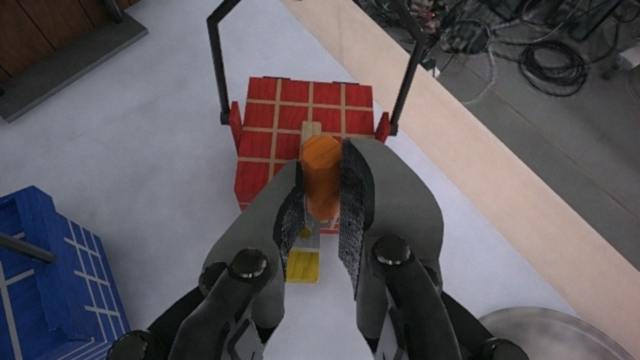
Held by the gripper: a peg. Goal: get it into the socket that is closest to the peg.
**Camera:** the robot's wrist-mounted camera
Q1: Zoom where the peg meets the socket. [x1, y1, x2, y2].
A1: [270, 160, 370, 260]
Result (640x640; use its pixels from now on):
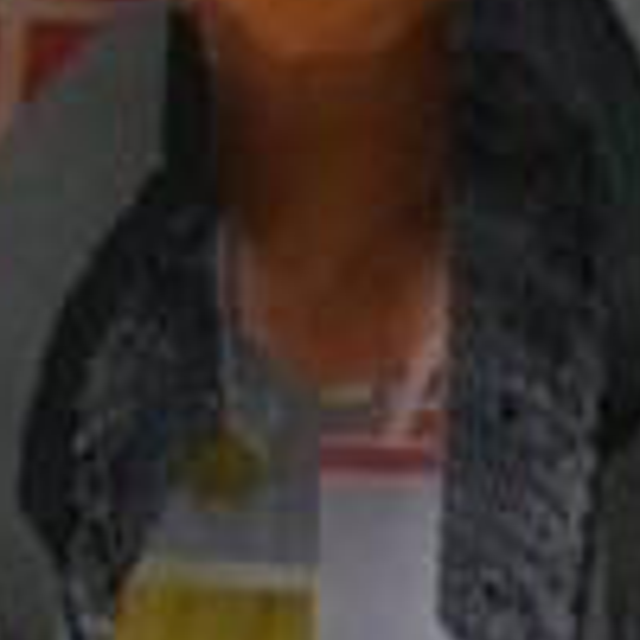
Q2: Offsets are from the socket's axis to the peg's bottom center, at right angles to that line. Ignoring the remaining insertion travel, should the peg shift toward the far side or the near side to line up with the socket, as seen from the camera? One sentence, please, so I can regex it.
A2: It should shift toward the near side.
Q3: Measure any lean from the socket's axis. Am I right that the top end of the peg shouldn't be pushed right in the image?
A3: No
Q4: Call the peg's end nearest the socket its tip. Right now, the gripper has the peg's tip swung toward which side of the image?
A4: Right
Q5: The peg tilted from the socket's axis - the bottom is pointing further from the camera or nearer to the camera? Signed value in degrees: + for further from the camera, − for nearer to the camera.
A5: -1
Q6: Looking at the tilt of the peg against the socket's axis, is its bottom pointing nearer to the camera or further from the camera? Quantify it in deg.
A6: 1° nearer
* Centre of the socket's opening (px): [220, 451]
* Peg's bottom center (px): [346, 381]
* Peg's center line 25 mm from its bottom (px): [340, 233]
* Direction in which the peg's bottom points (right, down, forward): [0.02, 0.47, 0.88]
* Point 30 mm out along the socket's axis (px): [239, 316]
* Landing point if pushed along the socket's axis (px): [326, 450]
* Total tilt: 7°
